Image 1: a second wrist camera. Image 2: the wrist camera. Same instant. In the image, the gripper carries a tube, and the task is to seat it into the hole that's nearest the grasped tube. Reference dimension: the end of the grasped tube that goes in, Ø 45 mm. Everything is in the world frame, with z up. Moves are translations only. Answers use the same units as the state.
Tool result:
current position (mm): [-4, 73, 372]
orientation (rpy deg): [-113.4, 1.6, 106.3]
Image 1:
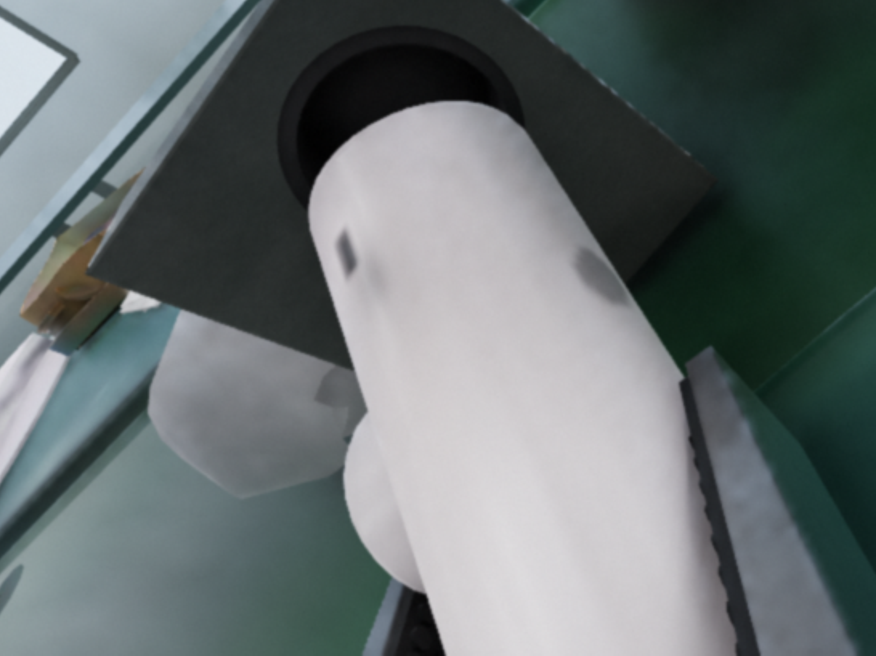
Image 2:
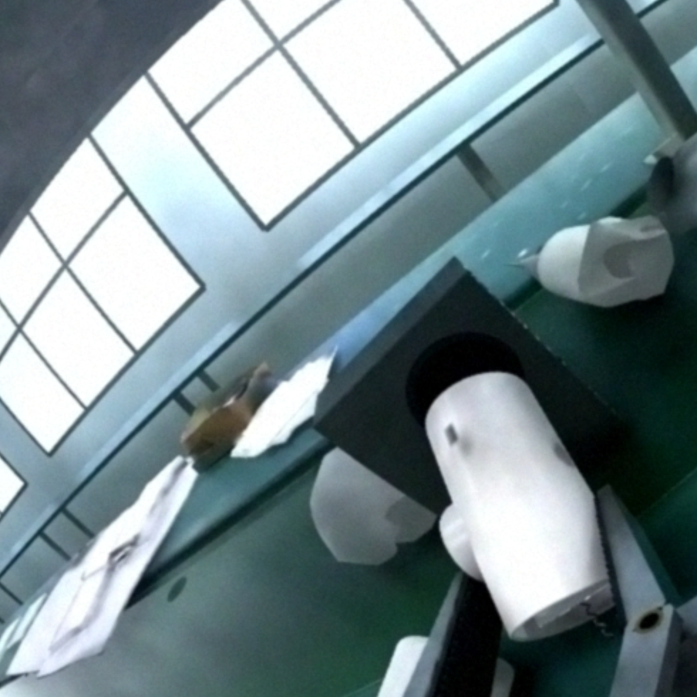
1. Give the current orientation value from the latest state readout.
[-113.4, 1.6, 106.3]

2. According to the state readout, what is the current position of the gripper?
[-4, 73, 372]

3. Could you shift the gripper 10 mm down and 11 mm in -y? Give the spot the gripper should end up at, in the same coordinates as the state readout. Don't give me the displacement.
[-4, 62, 362]
